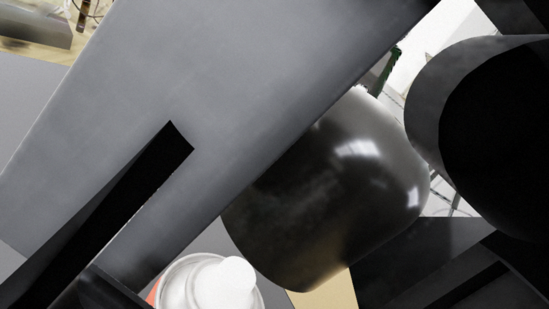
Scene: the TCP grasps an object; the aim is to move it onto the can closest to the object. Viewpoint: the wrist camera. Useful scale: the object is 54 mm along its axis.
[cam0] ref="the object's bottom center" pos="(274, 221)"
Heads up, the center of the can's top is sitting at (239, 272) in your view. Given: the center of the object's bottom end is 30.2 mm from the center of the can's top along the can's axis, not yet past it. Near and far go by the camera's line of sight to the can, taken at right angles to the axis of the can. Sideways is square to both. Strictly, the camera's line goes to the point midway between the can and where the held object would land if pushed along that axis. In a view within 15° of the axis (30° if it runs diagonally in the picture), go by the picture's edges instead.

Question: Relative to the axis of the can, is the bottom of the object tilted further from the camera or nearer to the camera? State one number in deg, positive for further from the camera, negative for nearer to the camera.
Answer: -6

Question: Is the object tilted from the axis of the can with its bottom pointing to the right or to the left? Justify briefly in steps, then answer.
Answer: Bottom at (274, 221)
50 mm back along its center line: (388, 128)
If it were straight, that would be at (362, 109)
The difference has a component of 32.4 px to the right
At about 3.48 px/mm, that's 32.4 / 3.48 = 9.3 mm
Its back end leans asin(9.3 / 50) = 11° that way, so its bottom points to the left
So: Left

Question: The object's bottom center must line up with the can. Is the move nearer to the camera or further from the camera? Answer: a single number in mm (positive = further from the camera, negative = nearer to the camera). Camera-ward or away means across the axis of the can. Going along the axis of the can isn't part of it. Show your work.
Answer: Bottom at (274, 221), can at (239, 272)
Gap along the axis ≈ 30.2 mm
Pushed straight on, it lands at (236, 269)
Its miss has a component of 0.4 px further from the camera
Scale that way ≈ 1.93 px/mm
Offset = 0.4 / 1.93 = 0.2 mm
So: -0.2

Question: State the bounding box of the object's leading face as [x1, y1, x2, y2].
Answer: [214, 164, 325, 293]

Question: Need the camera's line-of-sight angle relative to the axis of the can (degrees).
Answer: 43

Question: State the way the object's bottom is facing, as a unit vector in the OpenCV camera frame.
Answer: [-0.67, 0.63, 0.38]

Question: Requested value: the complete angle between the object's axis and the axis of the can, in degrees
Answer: 12
